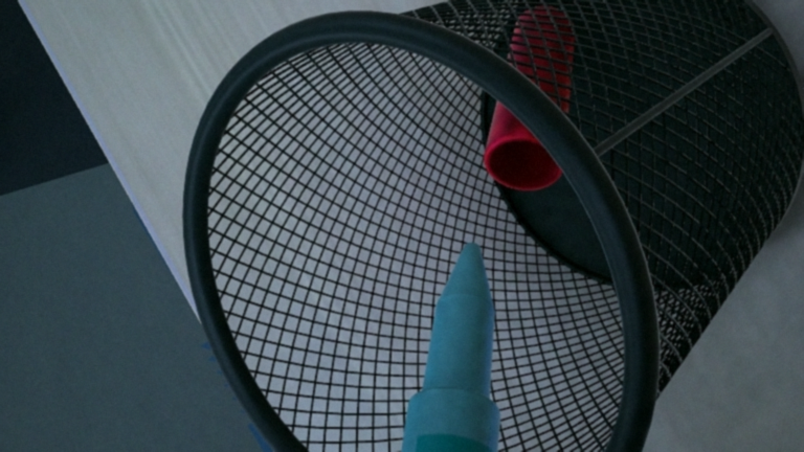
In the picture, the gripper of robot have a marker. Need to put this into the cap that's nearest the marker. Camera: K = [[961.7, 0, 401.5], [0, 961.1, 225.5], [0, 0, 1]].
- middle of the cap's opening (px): [523, 164]
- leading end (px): [472, 245]
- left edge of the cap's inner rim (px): [489, 159]
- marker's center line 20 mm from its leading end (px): [462, 333]
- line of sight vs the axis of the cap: 47°
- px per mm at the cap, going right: 4.9
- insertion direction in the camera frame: [0.19, -0.76, 0.62]
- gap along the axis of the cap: 20.6 mm
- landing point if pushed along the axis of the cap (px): [487, 168]
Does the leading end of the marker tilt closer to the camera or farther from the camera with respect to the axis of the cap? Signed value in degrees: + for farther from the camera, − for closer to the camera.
-1
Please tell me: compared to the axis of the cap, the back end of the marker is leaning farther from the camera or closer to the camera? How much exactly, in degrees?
1° farther
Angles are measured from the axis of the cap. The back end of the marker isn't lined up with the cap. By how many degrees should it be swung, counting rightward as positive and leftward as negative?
-4°
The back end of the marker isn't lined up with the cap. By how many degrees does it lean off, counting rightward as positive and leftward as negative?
+4°
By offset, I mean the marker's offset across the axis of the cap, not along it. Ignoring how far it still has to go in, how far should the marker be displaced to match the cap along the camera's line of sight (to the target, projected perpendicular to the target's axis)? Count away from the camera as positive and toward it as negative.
-3.1 mm
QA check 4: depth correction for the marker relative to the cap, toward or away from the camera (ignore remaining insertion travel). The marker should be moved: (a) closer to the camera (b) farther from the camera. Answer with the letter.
a
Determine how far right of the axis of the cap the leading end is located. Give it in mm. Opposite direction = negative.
-7.1
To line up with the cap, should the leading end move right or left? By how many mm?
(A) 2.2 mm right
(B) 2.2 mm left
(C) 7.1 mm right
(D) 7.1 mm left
C
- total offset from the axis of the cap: 7.8 mm
